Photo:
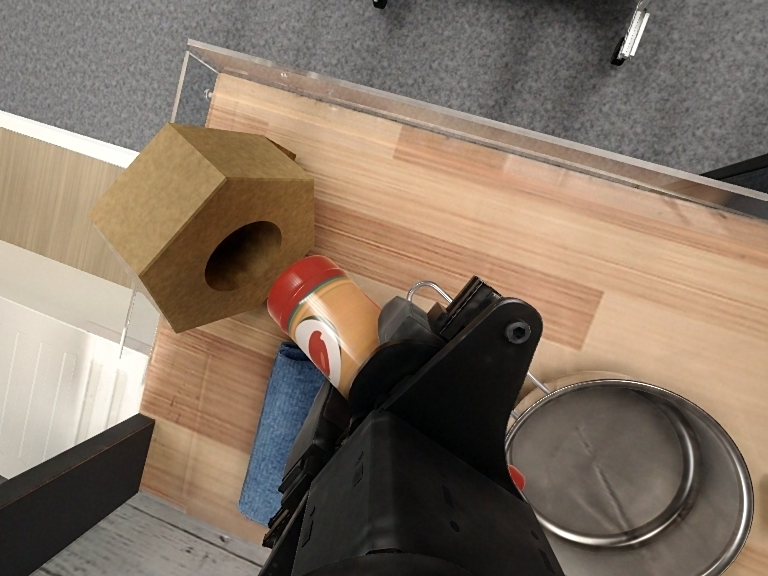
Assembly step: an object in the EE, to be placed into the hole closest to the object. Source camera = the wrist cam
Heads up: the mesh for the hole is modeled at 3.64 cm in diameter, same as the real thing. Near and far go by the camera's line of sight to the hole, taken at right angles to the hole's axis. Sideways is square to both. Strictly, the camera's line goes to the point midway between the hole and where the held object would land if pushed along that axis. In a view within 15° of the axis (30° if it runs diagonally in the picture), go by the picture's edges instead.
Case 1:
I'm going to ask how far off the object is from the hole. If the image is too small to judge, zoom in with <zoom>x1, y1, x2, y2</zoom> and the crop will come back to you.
<zoom>130, 190, 380, 440</zoom>
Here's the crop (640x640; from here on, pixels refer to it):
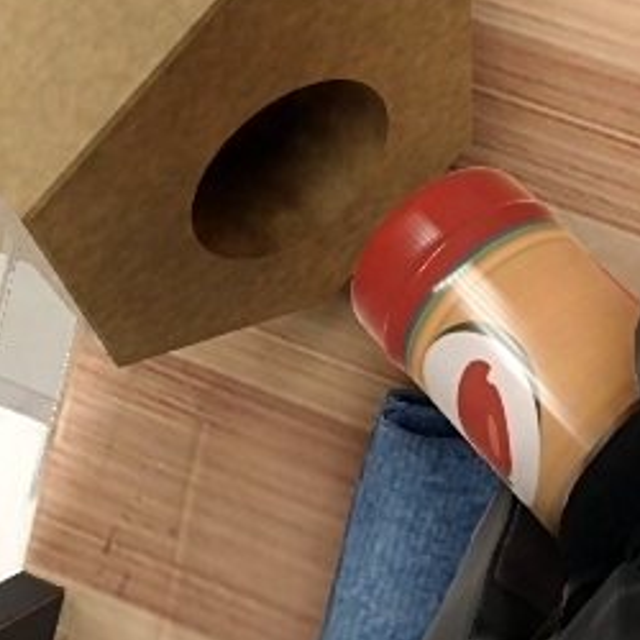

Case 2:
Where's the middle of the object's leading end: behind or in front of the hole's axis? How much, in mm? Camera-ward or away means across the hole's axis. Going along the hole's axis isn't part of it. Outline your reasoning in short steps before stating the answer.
Leading end at (430, 240), hole at (296, 172)
Gap along the axis ≈ 20.4 mm
Pushed straight in, it lands at (352, 163)
Its miss has a component of 31.1 px away from the viewer
Scale that way ≈ 3.38 px/mm
Offset = 31.1 / 3.38 = 9.2 mm
=> Behind, 9.2 mm

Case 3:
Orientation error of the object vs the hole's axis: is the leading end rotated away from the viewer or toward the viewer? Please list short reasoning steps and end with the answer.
If it were straight, the object would be seen about 64° from end-on
It's seen about 59° from end-on
Its tail end leans 64 - 59 = 5° toward the viewer, so its leading end points away from the viewer
=> Away

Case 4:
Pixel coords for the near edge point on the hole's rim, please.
(243, 123)

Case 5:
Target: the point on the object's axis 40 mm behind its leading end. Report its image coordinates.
(591, 405)

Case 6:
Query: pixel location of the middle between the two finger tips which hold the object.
(637, 434)

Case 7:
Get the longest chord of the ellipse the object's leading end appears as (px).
195 px

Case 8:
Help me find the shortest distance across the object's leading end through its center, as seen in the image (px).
102 px

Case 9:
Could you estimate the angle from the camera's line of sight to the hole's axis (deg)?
57 degrees

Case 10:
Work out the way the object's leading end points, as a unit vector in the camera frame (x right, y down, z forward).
[-0.69, -0.62, 0.38]

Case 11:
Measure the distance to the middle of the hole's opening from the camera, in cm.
17.5 cm

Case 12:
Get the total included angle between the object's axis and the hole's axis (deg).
5 degrees
